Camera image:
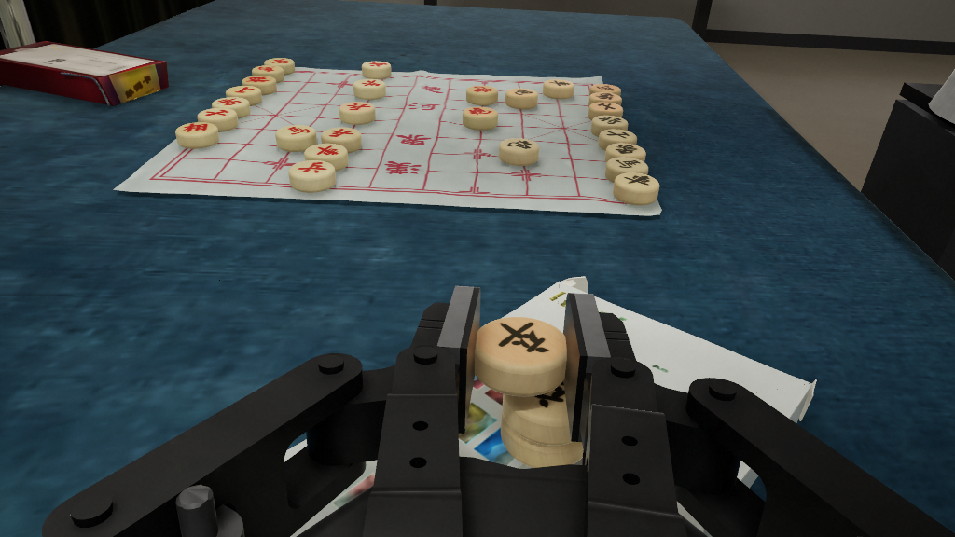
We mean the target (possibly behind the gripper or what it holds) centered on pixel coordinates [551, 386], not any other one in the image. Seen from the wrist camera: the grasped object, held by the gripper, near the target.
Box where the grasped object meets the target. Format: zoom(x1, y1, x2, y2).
zoom(360, 237, 660, 537)
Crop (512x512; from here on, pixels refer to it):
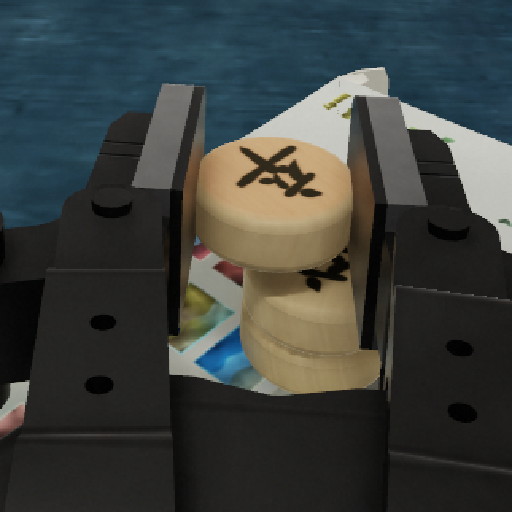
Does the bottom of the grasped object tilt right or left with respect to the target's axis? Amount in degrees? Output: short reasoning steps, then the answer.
Bottom at [271, 227]
10 mm back along its center line: [275, 173]
If it were straight, that would be at [276, 176]
The difference has a component of 1.4 px left
At about 6.56 px/mm, that's 1.4 / 6.56 = 0.2 mm
Its upper end leans asin(0.2 / 10) = 1° that way, so its bottom points right
Final answer: 1° right
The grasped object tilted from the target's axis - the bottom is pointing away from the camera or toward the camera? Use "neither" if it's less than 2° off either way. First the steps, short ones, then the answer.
Bottom at [271, 227]
10 mm back along its center line: [275, 173]
If it were straight, that would be at [276, 176]
The difference has a component of 3.3 px away from the camera
At about 4.02 px/mm, that's 3.3 / 4.02 = 0.8 mm
Its upper end leans asin(0.8 / 10) = 5° that way, so its bottom points toward the camera
Final answer: toward
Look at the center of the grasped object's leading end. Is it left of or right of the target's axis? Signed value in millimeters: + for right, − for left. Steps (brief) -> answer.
Bottom at [271, 227], target at [325, 255]
Gap along the axis ≈ 4.8 mm
Pushed straight on, it lands at [269, 250]
Its miss has a component of 56.7 px left
Scale that way ≈ 6.32 px/mm
Offset = 56.7 / 6.32 = 9.0 mm
Final answer: -9.0
